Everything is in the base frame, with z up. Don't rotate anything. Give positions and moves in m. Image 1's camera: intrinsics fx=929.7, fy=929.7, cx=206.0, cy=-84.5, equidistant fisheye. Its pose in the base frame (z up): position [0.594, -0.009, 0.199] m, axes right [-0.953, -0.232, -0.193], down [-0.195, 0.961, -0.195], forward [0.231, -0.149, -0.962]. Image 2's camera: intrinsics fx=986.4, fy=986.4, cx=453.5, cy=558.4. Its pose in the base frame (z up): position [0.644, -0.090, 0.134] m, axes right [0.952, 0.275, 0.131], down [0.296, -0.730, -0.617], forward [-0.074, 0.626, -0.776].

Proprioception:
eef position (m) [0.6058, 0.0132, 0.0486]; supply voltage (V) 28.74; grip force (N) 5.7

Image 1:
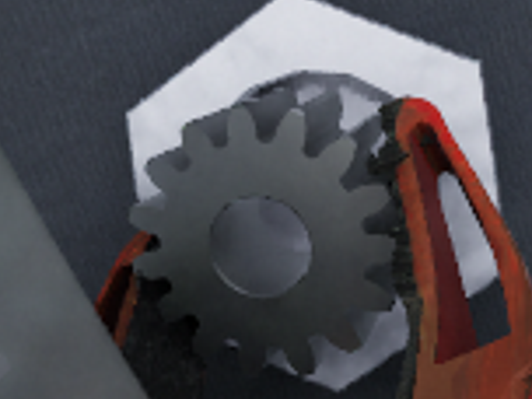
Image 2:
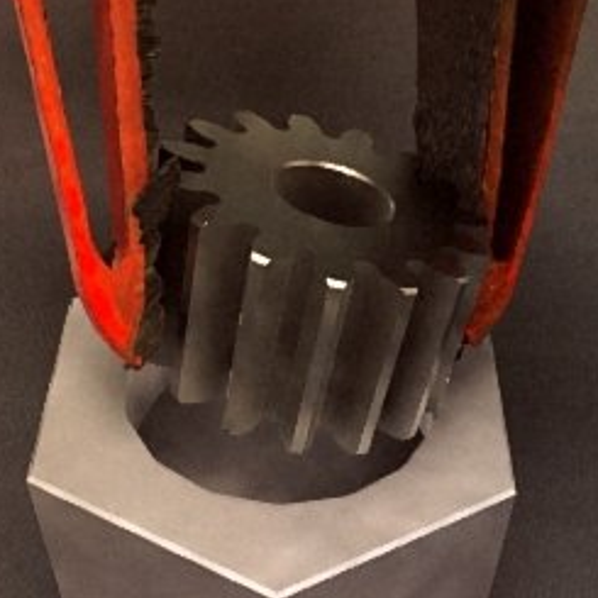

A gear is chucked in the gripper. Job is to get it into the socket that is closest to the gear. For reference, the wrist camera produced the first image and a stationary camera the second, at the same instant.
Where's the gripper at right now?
[0.6058, 0.0132, 0.0486]
